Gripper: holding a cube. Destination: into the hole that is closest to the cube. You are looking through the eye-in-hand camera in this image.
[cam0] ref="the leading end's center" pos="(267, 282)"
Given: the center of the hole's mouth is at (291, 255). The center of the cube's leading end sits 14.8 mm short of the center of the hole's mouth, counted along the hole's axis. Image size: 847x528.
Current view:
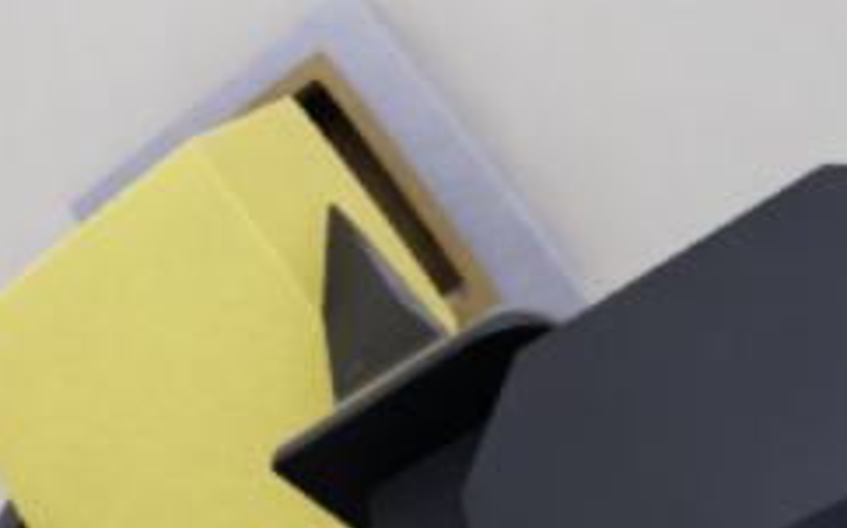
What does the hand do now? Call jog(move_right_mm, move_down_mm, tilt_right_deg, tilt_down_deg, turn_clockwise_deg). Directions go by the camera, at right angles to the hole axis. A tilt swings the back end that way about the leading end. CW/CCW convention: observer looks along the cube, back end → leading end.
jog(1.3, -2.8, -2, -6, 0)
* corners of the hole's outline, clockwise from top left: (129, 222), (318, 75), (477, 293), (265, 435)
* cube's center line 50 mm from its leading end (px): (184, 393)
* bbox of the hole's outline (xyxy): [129, 75, 477, 435]
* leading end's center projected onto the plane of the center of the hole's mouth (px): (286, 266)
